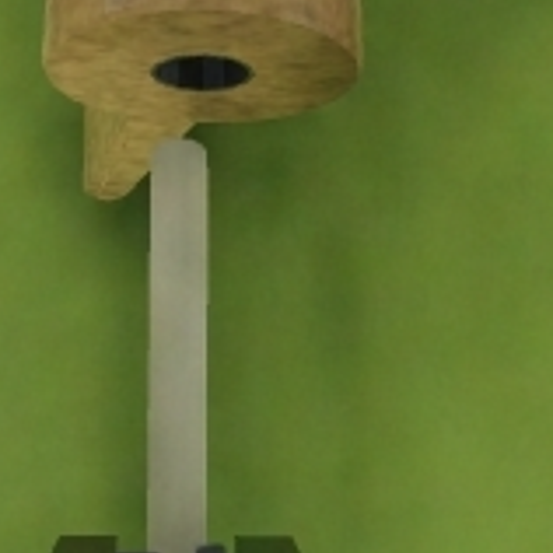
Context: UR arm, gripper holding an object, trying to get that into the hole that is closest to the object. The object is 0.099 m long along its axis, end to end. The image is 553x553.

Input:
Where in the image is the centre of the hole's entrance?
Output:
(202, 73)
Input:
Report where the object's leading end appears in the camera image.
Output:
(179, 146)
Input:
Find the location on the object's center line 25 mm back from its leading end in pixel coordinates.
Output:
(177, 463)
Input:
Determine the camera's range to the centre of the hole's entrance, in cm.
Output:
8.3 cm
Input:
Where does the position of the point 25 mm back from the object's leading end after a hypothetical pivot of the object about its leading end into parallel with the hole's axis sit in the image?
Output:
(174, 465)
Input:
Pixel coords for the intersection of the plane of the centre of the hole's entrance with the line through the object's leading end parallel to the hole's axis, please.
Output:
(180, 89)
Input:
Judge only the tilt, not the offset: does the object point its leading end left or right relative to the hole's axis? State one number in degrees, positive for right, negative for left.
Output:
-1
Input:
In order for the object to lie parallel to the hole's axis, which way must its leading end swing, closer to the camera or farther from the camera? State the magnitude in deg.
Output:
Closer, 6 degrees
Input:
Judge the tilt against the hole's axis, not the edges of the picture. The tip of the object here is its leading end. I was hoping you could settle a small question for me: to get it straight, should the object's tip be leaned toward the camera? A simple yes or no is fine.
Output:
Yes
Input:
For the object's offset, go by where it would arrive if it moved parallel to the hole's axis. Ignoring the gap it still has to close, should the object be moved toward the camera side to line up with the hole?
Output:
Yes
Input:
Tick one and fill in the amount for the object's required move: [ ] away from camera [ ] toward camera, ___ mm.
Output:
Toward camera, 3.4 mm
